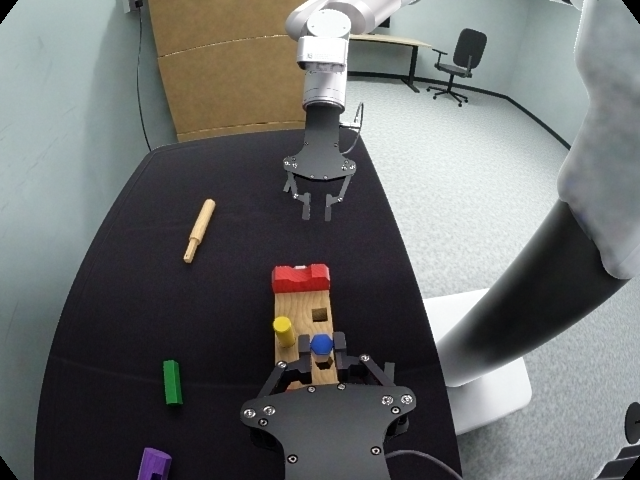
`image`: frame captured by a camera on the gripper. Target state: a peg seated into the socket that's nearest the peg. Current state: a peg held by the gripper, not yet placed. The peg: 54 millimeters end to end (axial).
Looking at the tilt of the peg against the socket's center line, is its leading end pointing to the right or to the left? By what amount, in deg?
0°
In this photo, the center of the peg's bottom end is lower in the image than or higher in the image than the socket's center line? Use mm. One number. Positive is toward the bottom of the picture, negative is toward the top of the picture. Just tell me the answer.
-1.9
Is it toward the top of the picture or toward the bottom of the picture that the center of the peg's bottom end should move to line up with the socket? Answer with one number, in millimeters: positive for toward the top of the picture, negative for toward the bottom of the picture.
-1.9
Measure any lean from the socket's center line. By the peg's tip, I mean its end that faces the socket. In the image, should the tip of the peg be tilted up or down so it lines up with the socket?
down
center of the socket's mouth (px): [324, 361]
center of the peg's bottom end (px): [321, 354]
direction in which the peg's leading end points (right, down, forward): [0.00, 0.53, 0.85]
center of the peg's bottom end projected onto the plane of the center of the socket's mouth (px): [320, 359]
